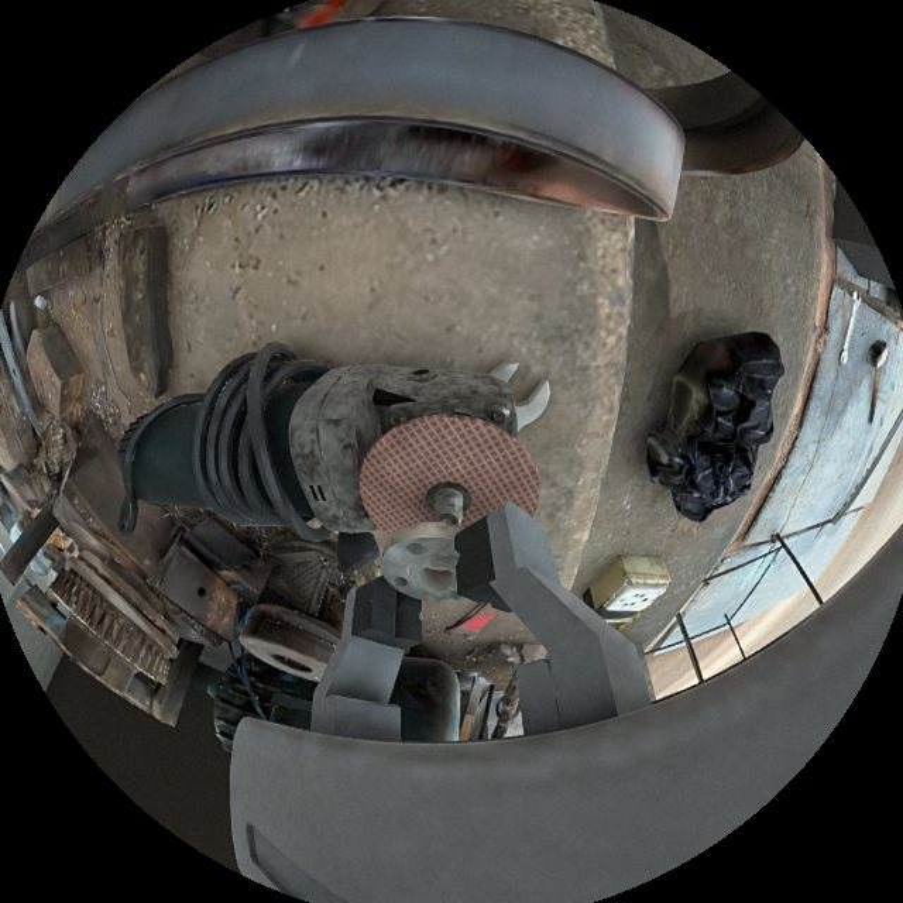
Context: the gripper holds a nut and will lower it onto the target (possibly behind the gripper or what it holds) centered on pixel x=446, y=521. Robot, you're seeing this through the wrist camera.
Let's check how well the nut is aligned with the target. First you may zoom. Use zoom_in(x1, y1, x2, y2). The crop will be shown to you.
zoom_in(360, 480, 520, 640)
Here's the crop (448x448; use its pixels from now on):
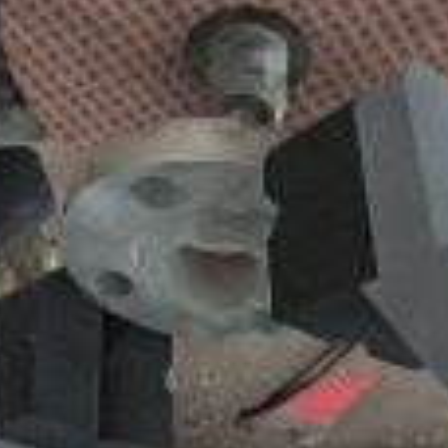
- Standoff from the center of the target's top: 18.8 mm
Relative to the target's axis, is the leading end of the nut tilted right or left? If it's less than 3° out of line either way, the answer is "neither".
neither
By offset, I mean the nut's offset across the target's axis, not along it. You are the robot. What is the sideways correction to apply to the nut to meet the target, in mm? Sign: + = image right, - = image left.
+1.5 mm
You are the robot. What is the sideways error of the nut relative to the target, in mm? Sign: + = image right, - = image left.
-1.5 mm
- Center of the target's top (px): (242, 116)
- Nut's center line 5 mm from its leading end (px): (214, 264)
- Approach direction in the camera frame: [0.05, -0.54, 0.84]
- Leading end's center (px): (219, 222)
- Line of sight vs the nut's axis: 53°
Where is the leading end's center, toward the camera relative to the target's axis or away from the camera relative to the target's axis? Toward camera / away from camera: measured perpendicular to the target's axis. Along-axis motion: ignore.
Toward
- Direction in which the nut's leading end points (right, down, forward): [0.05, -0.55, 0.83]
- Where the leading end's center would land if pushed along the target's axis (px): (231, 92)
